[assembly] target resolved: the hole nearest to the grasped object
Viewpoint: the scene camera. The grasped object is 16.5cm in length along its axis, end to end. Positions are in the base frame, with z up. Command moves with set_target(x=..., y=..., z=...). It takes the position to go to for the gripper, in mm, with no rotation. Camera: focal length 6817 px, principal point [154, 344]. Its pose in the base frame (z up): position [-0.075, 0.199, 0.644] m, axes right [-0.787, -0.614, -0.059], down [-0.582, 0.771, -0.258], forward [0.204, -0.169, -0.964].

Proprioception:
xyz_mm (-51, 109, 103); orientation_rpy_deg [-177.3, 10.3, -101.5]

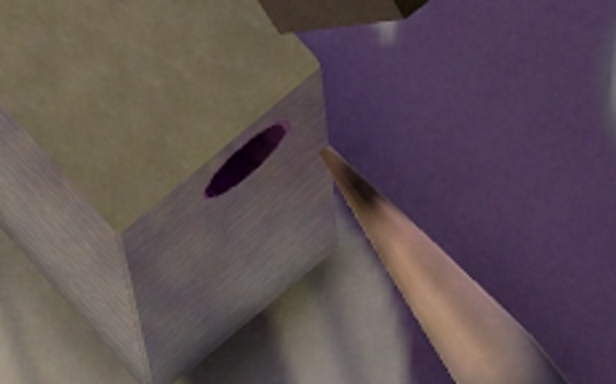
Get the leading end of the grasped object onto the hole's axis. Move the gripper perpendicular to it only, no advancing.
set_target(x=-50, y=114, z=103)
